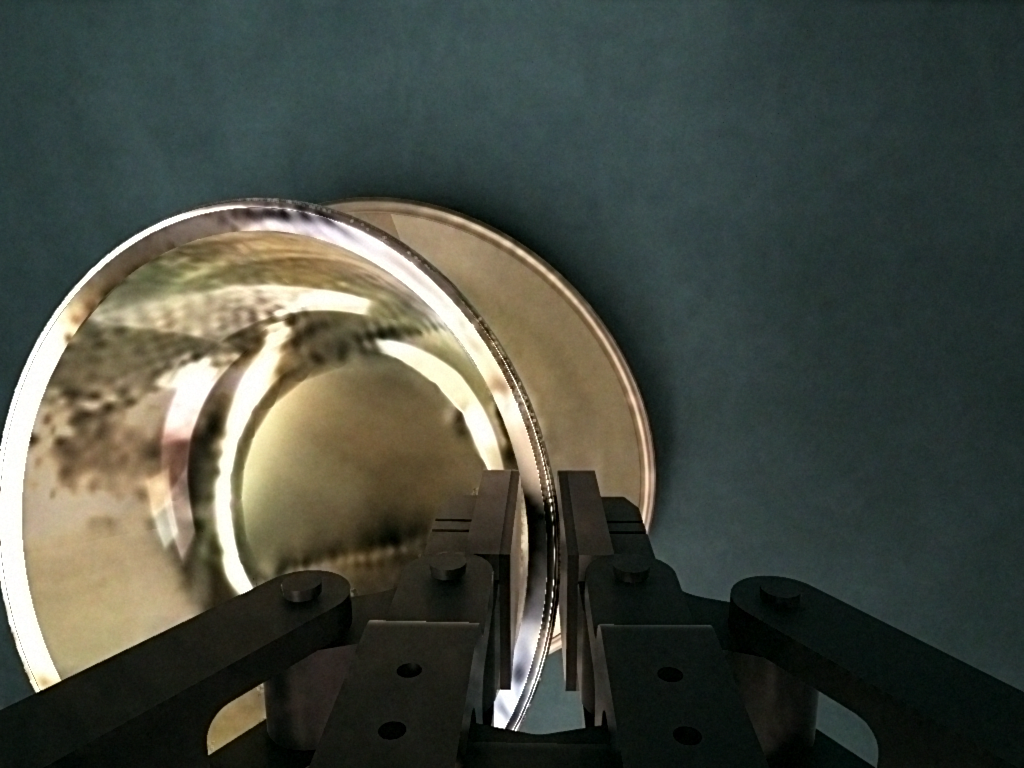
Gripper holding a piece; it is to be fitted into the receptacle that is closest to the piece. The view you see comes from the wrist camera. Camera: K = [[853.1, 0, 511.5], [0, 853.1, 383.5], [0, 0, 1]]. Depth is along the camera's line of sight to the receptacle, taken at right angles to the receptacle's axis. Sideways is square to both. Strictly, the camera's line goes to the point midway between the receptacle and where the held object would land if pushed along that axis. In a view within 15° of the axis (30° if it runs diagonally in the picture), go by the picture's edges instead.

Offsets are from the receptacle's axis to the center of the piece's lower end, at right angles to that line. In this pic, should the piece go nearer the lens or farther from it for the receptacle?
Nearer
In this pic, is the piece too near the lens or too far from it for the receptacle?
Too far
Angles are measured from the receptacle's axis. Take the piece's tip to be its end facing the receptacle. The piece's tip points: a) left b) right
b
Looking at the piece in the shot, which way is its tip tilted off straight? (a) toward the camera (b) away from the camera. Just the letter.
b
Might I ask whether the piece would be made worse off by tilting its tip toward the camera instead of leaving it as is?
No
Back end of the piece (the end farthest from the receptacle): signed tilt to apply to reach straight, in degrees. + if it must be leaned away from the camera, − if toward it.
12°
